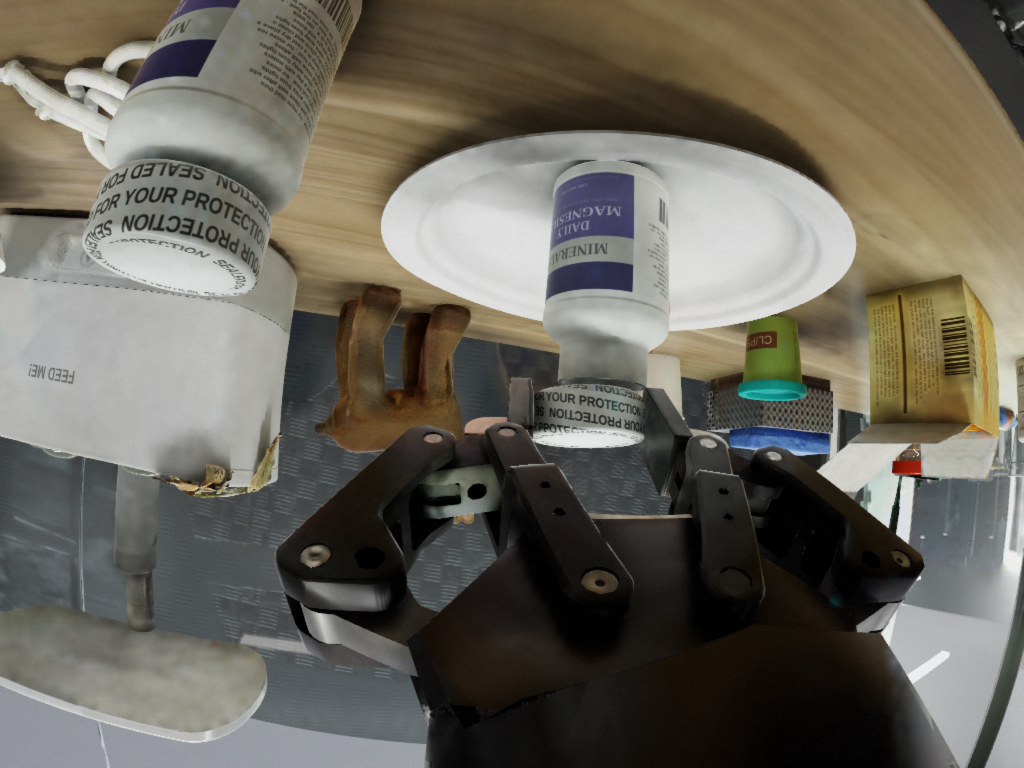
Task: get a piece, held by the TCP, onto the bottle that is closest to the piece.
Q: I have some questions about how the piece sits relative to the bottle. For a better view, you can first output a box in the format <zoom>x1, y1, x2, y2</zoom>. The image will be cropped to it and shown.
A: <zoom>480, 310, 670, 500</zoom>
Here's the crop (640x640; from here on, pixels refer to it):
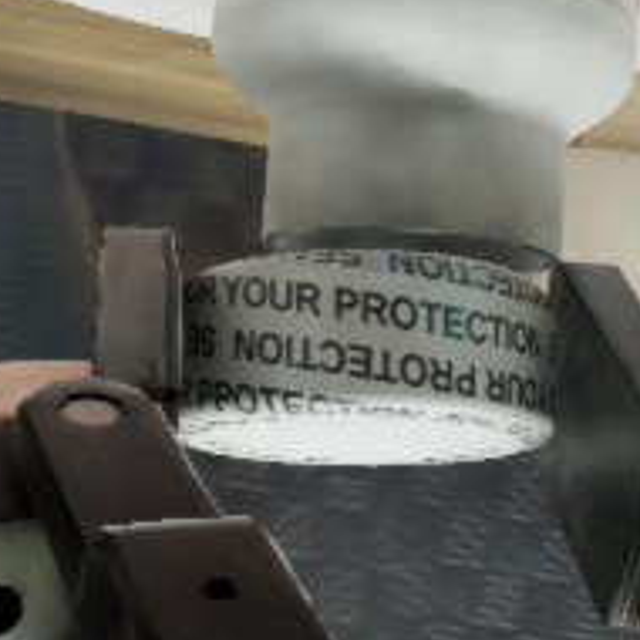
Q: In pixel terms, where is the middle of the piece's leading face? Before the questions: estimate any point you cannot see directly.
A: [360, 294]
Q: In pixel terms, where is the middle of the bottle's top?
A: [411, 254]
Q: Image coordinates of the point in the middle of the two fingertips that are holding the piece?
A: [352, 329]
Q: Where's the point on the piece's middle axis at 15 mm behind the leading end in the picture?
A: [359, 438]
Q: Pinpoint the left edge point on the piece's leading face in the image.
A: [172, 292]
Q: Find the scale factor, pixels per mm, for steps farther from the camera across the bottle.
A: 1.4
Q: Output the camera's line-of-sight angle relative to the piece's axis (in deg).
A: 77 degrees
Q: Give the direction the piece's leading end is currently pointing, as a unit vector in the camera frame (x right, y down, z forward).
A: [0.04, -0.97, 0.25]
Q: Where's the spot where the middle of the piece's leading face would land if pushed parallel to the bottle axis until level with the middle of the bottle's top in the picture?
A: [364, 243]
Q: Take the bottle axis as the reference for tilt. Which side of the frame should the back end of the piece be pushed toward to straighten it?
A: Left
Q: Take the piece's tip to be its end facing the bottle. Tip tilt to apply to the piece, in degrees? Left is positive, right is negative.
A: -4°
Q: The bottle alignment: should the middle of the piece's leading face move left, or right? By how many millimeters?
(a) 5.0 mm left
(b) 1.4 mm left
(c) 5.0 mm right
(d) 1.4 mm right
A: c
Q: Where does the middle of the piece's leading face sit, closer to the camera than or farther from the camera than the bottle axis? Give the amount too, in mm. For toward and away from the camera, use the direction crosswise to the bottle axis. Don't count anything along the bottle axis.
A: Unclear from this view: somewhere between 11.0 mm closer and 1.0 mm closer. A closer look or another angle would help.
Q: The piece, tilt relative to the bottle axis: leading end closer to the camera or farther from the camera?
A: Farther
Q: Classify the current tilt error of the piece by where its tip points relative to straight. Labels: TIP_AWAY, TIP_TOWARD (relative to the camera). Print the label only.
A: TIP_AWAY
